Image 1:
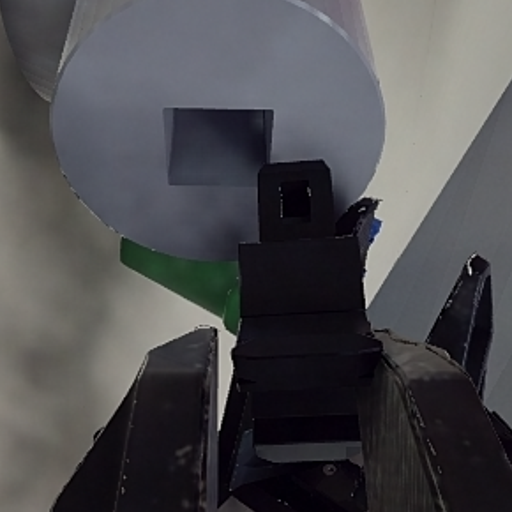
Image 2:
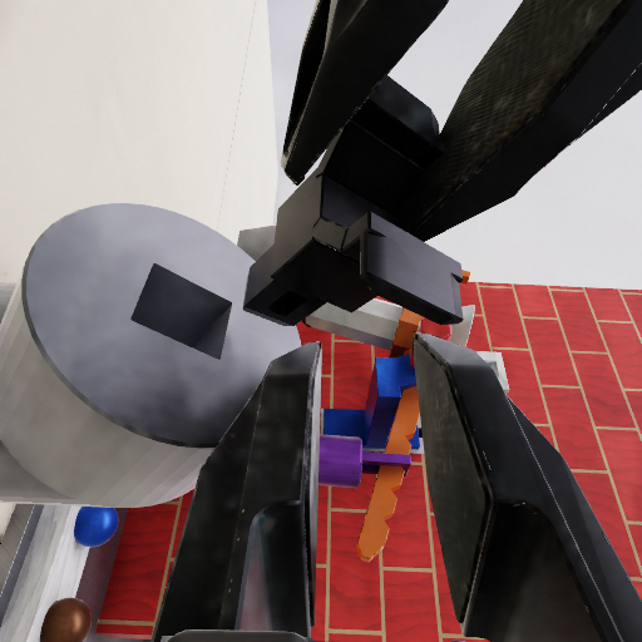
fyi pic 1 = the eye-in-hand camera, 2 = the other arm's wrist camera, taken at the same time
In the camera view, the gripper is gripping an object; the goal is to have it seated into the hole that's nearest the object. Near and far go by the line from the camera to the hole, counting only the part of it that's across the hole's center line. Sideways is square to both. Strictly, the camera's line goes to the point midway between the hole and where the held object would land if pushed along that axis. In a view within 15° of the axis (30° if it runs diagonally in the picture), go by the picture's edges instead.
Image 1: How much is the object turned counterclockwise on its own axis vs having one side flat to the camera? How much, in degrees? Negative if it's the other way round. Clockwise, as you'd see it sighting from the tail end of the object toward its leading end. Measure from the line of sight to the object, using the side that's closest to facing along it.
-1
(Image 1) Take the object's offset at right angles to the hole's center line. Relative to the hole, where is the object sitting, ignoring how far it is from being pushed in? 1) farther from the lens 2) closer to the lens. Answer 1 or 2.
2
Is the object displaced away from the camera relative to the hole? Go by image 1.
No
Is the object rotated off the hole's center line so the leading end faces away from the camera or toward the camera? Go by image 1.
Toward
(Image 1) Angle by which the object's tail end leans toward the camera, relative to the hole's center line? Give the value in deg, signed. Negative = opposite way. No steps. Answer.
-11
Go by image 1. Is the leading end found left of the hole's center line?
No
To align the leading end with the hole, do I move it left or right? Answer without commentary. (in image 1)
Left
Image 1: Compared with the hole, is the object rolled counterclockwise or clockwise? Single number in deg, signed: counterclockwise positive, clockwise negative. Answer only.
7
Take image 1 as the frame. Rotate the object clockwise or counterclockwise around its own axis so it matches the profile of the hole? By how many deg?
Clockwise, 7 degrees
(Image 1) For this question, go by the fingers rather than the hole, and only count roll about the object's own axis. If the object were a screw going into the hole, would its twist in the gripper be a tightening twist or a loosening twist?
It would be a loosening twist of 7 degrees.
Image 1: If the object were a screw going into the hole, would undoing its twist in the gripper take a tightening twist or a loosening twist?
It would take a tightening twist of 7 degrees.
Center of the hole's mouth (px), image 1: (218, 149)
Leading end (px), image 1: (293, 175)
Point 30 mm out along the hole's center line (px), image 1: (216, 271)
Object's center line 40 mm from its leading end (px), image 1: (306, 394)
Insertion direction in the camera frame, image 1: [-0.01, -0.79, 0.61]
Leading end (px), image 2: (265, 302)
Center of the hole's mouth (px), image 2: (186, 310)
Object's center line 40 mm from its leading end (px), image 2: (396, 193)
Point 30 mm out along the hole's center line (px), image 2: (261, 213)
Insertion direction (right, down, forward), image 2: [-0.60, 0.55, 0.58]
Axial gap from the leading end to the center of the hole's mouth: 10.0 mm
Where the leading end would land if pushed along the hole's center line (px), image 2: (241, 328)
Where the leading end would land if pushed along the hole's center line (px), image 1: (290, 139)
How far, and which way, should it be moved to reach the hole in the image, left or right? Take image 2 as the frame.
11.5 mm left
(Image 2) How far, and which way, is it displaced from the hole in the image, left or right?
11.5 mm right
